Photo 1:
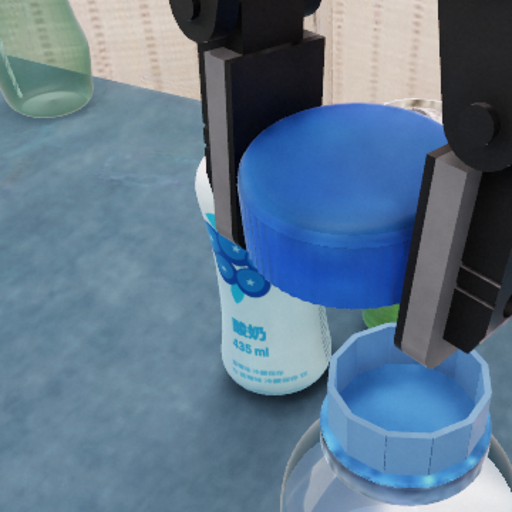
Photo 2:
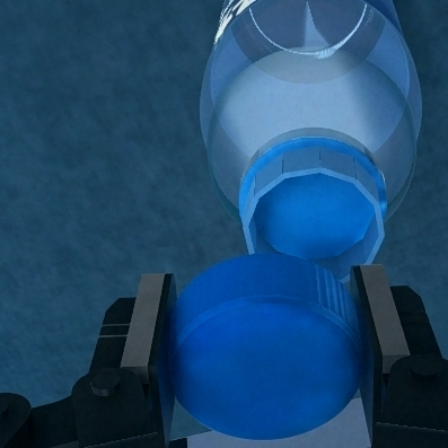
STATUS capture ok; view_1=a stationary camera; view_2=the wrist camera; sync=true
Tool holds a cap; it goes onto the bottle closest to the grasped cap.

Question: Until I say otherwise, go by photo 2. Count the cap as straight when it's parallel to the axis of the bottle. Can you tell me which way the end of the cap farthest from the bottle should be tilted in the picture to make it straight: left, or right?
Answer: Left
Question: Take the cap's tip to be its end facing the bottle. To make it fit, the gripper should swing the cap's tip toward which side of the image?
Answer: Right
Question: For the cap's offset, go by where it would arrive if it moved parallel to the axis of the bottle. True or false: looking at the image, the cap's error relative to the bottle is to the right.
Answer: False
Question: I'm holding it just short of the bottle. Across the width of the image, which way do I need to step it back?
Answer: To the right.
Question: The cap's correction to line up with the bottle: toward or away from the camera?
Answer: Toward
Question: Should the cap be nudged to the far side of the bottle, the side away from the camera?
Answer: No
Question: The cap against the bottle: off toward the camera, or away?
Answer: away
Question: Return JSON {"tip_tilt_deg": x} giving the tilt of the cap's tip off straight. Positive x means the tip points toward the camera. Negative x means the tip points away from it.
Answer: {"tip_tilt_deg": 5}
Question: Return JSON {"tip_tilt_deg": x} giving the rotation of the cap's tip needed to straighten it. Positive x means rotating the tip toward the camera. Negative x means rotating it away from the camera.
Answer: {"tip_tilt_deg": -5}
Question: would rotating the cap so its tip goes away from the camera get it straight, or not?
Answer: yes
